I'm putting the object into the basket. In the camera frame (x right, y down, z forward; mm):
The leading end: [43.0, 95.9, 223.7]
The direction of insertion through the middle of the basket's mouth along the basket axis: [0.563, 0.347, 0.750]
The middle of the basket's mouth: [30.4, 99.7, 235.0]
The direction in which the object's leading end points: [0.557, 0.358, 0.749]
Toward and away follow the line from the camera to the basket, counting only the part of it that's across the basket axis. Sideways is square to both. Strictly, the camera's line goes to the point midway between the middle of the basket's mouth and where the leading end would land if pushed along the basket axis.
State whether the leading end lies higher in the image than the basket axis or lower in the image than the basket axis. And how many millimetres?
0.1 mm lower
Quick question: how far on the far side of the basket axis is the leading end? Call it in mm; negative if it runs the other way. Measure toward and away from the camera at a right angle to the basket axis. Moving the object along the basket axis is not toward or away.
-17.1
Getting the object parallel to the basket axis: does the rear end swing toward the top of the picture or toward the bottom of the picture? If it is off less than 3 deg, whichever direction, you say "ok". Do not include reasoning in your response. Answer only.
ok
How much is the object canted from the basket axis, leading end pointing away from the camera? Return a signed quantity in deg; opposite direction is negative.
0
